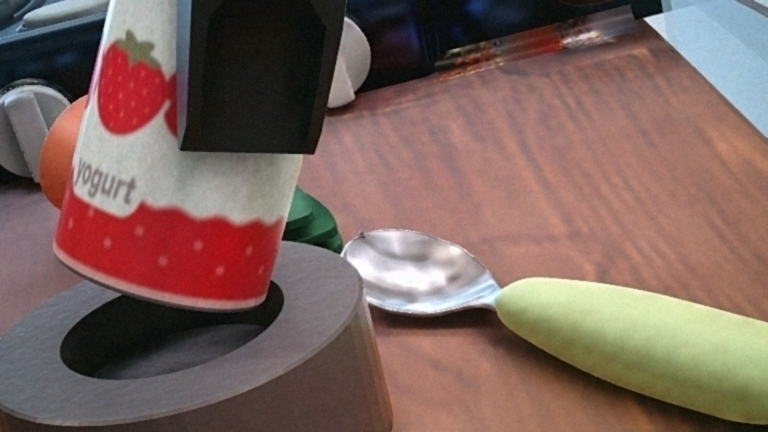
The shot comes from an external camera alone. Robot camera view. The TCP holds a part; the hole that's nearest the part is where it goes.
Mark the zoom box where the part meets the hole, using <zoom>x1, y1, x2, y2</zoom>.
<zoom>0, 42, 390, 432</zoom>
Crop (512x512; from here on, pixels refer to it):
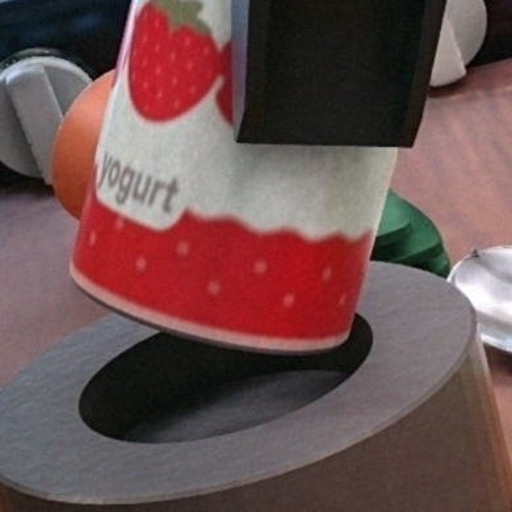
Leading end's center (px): [208, 305]
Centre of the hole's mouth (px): [226, 368]
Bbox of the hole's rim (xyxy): [79, 301, 373, 443]
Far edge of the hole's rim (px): [210, 313]
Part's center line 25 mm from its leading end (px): [247, 153]
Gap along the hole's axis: 11.0 mm
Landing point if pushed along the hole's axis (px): [226, 367]
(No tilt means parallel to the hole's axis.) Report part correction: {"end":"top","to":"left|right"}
{"end":"top","to":"left"}
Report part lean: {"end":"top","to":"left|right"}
{"end":"top","to":"right"}
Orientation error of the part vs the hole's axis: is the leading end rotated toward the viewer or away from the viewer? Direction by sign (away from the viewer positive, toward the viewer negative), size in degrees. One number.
-5
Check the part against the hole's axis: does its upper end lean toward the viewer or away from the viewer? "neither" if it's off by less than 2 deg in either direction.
Away
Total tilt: 29 deg
